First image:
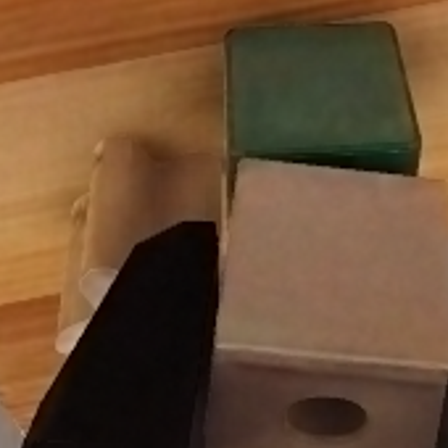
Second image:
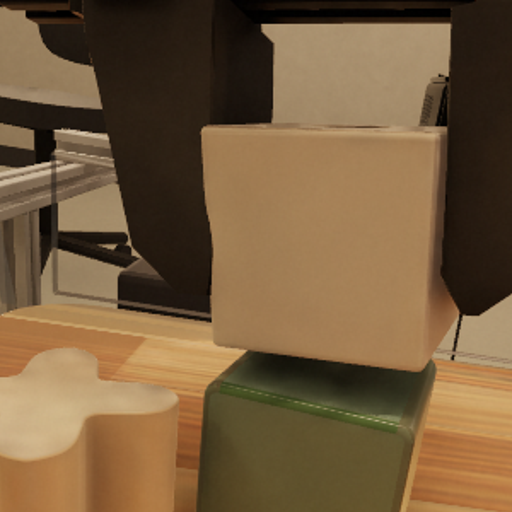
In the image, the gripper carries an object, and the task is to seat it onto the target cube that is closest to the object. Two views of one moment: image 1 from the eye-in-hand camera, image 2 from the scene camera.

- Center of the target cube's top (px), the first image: (323, 216)
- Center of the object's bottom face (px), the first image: (330, 229)
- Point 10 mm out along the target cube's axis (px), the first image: (330, 272)
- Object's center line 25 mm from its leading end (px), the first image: (325, 393)
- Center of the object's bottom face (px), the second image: (346, 329)
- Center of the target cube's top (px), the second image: (333, 367)
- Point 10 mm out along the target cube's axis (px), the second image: (343, 304)
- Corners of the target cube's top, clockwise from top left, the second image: (203, 381), (274, 321), (438, 356), (414, 430)
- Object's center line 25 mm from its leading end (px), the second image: (348, 158)
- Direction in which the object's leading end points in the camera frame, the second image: [-0.02, 0.93, 0.36]
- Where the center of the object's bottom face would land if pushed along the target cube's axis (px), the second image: (341, 360)
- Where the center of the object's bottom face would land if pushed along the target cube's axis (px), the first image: (327, 202)

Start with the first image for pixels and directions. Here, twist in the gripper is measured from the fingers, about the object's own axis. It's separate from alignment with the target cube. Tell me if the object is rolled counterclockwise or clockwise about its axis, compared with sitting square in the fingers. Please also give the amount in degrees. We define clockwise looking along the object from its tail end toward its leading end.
Clockwise, 6°

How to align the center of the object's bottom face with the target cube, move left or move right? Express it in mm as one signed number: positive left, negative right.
0.8

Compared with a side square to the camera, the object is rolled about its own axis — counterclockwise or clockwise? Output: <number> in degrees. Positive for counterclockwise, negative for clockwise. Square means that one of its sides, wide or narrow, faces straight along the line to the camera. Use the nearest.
-7

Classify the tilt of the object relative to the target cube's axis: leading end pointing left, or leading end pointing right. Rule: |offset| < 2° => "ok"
Right

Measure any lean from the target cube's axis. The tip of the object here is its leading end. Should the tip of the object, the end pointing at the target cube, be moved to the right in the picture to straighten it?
No

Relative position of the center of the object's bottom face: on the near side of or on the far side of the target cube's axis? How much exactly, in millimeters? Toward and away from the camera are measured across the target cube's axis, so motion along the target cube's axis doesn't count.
Near side, 3.3 mm

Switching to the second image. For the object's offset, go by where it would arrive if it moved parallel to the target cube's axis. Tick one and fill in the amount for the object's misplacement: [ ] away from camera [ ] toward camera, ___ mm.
Away from camera, 3.2 mm

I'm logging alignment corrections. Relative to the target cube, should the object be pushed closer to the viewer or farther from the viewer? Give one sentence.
It should be pushed closer to the viewer.

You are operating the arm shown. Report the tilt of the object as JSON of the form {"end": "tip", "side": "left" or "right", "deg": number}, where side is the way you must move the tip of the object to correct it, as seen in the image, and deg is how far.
{"end": "tip", "side": "left", "deg": 8}

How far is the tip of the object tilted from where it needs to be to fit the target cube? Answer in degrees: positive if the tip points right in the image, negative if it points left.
+8°
